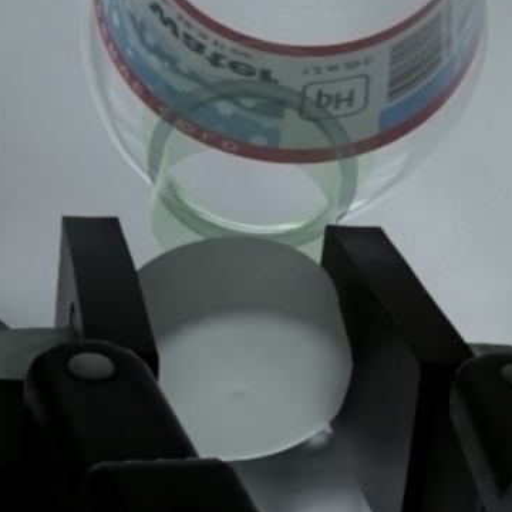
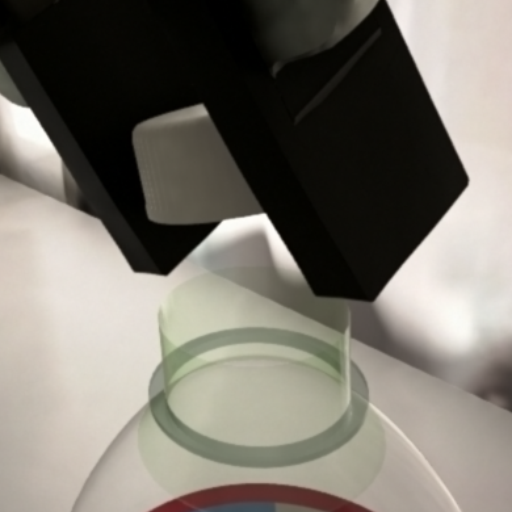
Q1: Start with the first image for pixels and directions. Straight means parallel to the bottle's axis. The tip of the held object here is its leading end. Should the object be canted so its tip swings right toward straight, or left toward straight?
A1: Right

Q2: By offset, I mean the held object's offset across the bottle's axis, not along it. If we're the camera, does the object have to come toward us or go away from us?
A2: toward us

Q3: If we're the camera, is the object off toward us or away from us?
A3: away from us

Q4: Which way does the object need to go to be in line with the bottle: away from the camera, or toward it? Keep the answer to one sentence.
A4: It needs to go toward the camera.

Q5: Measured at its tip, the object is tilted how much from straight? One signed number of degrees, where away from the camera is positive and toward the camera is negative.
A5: -2.7°

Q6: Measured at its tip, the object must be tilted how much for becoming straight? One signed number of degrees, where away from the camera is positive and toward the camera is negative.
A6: +2.7°

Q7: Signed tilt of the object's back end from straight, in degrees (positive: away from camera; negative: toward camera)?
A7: +2.7°
